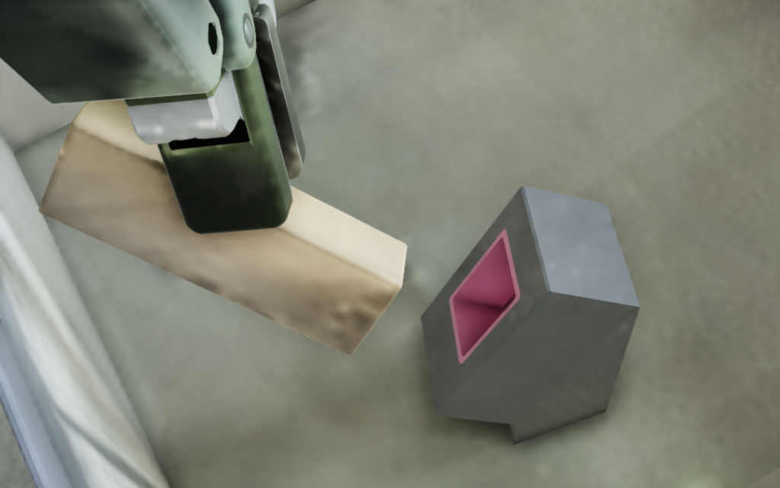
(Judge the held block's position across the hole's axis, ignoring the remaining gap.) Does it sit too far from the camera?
Yes.
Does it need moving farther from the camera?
No.
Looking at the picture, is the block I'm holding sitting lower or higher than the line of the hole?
lower
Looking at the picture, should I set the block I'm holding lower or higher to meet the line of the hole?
higher
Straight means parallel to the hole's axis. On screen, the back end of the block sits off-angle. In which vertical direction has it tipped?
Up
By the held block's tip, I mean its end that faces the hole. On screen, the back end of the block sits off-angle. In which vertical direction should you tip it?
Down
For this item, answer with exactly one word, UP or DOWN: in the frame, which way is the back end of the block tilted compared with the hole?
UP
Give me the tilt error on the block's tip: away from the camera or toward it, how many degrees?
Toward the camera, 7.6°
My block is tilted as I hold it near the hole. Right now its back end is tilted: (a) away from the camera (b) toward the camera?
a
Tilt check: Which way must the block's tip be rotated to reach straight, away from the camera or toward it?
The tip must be rotated 7.6° away from the camera.
